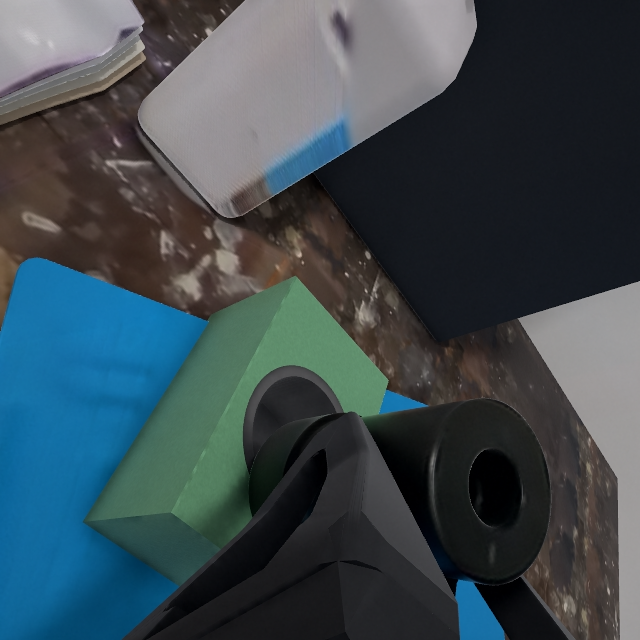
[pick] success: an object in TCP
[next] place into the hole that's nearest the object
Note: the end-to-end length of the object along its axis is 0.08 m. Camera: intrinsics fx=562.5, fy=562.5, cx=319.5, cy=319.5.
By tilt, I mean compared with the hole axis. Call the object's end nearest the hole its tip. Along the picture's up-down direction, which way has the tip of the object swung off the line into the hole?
Upward
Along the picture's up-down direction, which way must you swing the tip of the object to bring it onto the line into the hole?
Downward
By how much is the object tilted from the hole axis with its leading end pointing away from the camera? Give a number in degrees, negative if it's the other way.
15
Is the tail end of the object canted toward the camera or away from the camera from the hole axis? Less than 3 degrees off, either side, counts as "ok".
Toward
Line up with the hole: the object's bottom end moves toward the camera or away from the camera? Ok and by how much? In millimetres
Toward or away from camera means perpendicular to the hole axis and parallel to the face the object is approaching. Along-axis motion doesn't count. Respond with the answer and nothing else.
Away, 7 mm
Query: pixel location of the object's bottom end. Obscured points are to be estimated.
(306, 486)
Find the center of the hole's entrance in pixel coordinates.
(301, 440)
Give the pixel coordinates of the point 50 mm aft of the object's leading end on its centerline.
(406, 488)
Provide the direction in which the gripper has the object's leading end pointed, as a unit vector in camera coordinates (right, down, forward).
[-0.54, 0.23, 0.81]
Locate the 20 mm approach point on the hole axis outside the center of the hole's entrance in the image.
(344, 432)
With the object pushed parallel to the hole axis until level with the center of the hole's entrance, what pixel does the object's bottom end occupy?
(293, 487)
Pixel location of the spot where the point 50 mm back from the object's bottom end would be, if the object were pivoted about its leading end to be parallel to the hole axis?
(436, 469)
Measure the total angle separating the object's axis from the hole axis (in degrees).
16 degrees
